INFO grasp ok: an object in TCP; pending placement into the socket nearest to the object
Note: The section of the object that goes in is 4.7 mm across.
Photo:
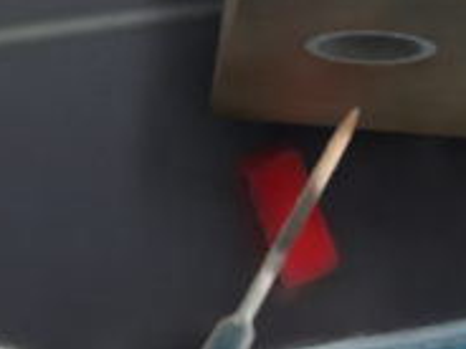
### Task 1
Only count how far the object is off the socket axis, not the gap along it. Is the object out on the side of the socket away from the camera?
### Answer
Yes
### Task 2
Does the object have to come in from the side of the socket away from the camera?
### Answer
Yes
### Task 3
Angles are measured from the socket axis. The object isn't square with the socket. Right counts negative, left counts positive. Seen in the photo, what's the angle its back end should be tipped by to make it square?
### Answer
-19.8°
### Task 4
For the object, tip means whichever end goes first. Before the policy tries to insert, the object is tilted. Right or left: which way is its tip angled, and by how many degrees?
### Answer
Right, 19.8 degrees
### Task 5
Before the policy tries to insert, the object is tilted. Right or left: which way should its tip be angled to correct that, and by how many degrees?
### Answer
Left, 19.8 degrees
